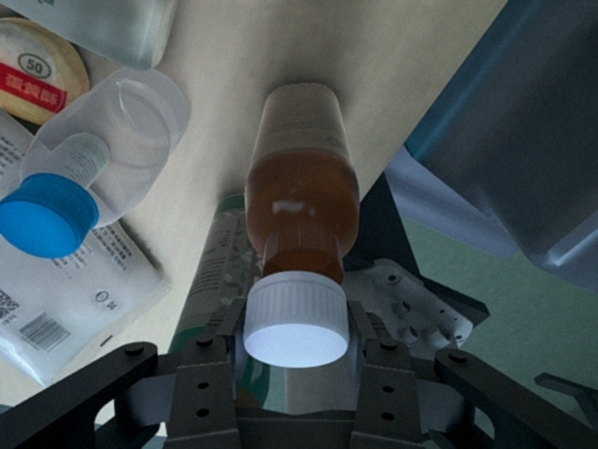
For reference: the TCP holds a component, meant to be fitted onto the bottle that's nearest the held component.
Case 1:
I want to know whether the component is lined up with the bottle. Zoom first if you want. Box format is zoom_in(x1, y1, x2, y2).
zoom_in(220, 210, 380, 370)
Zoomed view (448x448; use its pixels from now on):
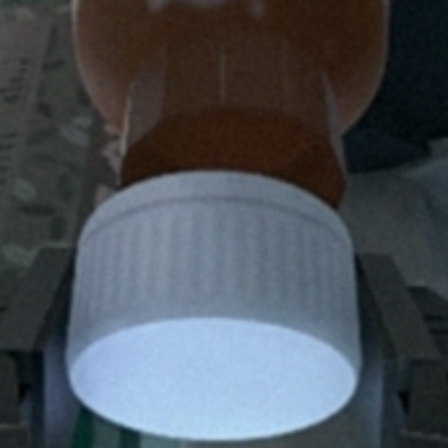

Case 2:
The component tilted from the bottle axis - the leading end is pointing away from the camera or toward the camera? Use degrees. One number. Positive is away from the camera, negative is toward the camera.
-10

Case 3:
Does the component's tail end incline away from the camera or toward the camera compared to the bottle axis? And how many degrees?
away, 10°

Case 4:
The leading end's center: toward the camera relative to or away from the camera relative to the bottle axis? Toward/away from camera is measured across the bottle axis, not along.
away

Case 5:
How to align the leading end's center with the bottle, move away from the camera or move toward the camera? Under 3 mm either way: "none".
toward

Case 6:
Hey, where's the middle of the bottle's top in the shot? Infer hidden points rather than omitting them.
x=231, y=189

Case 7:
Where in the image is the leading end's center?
x=215, y=244

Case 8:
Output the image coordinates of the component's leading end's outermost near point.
x=215, y=166

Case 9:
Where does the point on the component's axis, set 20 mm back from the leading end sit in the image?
x=212, y=379

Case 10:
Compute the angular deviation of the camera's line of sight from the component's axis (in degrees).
59°

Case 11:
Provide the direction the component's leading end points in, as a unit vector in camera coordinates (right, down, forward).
[0.01, -0.74, 0.67]

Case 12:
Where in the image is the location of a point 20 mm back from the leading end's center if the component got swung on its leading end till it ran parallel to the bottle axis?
x=214, y=365

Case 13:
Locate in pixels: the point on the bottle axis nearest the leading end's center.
x=231, y=218

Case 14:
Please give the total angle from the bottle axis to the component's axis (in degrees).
10°
